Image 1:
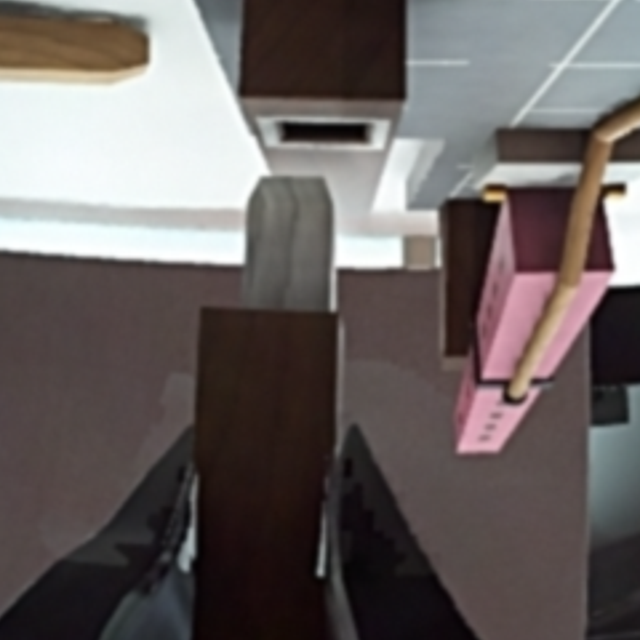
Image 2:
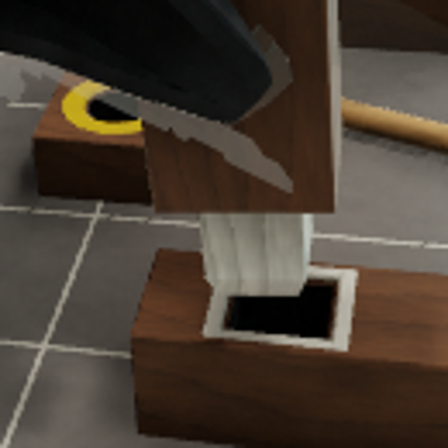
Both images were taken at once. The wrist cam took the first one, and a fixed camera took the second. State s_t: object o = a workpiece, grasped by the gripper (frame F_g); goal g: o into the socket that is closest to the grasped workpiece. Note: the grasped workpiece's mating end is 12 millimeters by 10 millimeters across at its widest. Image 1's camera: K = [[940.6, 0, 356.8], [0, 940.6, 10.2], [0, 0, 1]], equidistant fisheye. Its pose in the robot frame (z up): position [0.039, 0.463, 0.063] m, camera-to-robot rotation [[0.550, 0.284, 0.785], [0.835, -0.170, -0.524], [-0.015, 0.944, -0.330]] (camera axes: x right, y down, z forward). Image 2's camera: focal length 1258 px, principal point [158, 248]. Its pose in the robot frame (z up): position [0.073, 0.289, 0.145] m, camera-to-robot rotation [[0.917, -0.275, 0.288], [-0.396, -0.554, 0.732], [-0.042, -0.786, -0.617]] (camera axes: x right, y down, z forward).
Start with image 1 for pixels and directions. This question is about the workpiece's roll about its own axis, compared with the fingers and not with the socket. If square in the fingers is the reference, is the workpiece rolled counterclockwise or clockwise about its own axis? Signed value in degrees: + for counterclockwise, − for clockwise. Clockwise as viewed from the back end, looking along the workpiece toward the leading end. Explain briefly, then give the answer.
Across its leading end, its midline runs from [259, 184] to [330, 186]
Square in the fingers, that would run from [259, 184] to [330, 186]
So it's rolled about 0°
So: 0

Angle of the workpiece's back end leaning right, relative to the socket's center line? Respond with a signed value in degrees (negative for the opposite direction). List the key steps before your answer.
Leading end at [294, 185]
50 mm back along its center line: [282, 602]
If it were straight, that would be at [286, 594]
The difference has a component of 4.0 px left
At about 8.69 px/mm, that's 4.0 / 8.69 = 0.5 mm
Its back end leans asin(0.5 / 50) = 1° that way, so its leading end points right
So: -1

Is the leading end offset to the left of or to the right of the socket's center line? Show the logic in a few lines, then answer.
Leading end at [294, 185], socket at [323, 134]
Gap along the axis ≈ 6.9 mm
Pushed straight in, it lands at [296, 130]
Its miss has a component of 27.4 px left
Scale that way ≈ 8.12 px/mm
Offset = 27.4 / 8.12 = 3.4 mm
So: left

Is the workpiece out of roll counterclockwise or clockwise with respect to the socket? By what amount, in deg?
counterclockwise, 2°

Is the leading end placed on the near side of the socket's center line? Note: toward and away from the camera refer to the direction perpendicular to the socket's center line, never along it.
yes

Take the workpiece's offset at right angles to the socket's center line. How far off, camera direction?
2.1 mm too close to the camera.

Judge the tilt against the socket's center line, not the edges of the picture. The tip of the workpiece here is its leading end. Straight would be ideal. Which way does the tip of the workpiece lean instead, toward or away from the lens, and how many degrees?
Away from the lens, 4°

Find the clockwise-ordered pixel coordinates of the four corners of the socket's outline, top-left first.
[275, 121], [371, 123], [367, 145], [281, 143]

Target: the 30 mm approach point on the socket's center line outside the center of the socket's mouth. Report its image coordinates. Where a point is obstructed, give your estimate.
[318, 377]

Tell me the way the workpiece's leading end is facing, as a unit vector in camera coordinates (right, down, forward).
[0.02, -0.92, 0.40]

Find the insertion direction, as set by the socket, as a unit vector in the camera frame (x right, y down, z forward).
[0.01, -0.94, 0.33]

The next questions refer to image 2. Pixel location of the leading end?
[261, 275]

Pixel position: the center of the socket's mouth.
[281, 302]

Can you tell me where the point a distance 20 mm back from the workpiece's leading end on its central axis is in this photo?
[249, 138]

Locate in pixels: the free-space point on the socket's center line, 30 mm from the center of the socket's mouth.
[286, 101]

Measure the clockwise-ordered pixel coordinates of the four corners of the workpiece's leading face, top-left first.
[223, 253], [307, 254], [302, 298], [214, 297]

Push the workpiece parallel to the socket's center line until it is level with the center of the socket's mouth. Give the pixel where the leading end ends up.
[261, 317]
